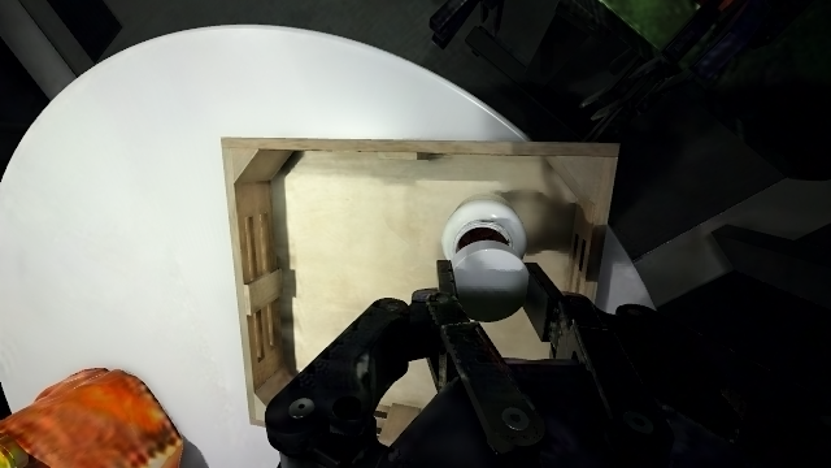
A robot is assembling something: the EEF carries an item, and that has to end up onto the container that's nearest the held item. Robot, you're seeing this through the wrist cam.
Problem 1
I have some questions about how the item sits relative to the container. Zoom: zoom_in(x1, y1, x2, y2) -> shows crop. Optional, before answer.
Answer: zoom_in(420, 200, 550, 330)
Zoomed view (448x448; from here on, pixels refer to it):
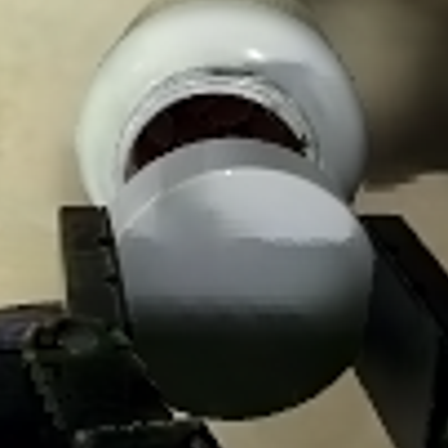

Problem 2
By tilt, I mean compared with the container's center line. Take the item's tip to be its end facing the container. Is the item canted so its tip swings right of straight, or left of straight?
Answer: Left

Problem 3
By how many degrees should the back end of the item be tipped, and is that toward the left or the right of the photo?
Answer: 11°, toward the left.

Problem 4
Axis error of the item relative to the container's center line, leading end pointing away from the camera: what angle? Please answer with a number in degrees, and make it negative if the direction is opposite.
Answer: -6

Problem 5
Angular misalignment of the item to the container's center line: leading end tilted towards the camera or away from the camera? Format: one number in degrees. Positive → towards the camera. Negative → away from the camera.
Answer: 6

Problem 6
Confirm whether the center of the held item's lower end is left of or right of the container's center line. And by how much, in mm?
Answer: Right, 2 mm

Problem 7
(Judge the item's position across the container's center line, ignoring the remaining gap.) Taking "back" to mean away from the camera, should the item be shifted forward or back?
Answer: forward
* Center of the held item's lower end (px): (224, 264)
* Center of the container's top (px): (214, 180)
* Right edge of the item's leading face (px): (359, 262)
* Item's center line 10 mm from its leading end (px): (237, 296)

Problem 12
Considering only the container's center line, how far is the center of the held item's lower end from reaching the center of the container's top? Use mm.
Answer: Unclear at this size: roughly 20 to 41 mm. A closer look would help.
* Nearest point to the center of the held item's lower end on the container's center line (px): (211, 236)
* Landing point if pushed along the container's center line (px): (226, 204)
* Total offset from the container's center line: 5 mm
